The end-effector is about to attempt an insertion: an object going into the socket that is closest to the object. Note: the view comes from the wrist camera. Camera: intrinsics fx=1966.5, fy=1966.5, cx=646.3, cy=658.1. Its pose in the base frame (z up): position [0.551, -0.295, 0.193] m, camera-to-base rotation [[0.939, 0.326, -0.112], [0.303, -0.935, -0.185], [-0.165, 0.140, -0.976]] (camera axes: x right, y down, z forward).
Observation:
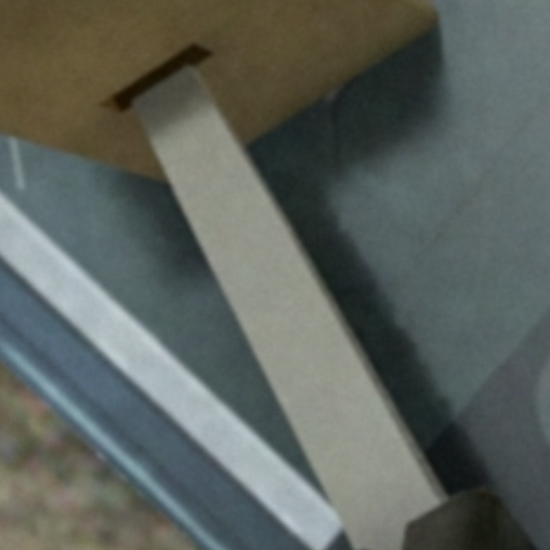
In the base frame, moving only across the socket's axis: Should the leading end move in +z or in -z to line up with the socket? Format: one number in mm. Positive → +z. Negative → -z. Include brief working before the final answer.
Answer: Move right ≈ -0.3 mm, along [0.65, 0.71, -0.28]
Move away from the camera ≈ -0.5 mm, along [-0.19, -0.21, -0.96]
z: -0.3 × -0.28 + -0.5 × -0.96 = 0.6 mm
=> 0.6
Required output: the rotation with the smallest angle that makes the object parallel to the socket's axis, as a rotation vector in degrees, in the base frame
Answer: [3, 4, -1]
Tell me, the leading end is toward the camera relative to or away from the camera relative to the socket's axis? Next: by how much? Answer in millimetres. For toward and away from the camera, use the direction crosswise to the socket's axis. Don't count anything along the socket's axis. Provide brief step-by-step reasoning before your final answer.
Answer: Leading end at (164, 86), socket at (156, 78)
Gap along the axis ≈ 0.6 mm
Pushed straight in, it lands at (160, 79)
Its miss has a component of 2.0 px away from the camera
Scale that way ≈ 4.11 px/mm
Offset = 2.0 / 4.11 = 0.5 mm
=> away, 0.5 mm
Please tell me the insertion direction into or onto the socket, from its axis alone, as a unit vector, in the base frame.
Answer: [-0.74, 0.68, 0.00]
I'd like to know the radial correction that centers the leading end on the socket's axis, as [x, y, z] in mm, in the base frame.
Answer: [-0.1, -0.1, 0.5]
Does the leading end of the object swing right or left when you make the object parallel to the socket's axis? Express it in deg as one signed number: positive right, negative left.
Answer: -1
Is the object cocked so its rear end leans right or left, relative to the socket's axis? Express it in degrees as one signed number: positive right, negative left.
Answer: -1
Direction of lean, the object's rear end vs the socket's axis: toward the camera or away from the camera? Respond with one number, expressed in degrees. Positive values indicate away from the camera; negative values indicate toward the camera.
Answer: -5
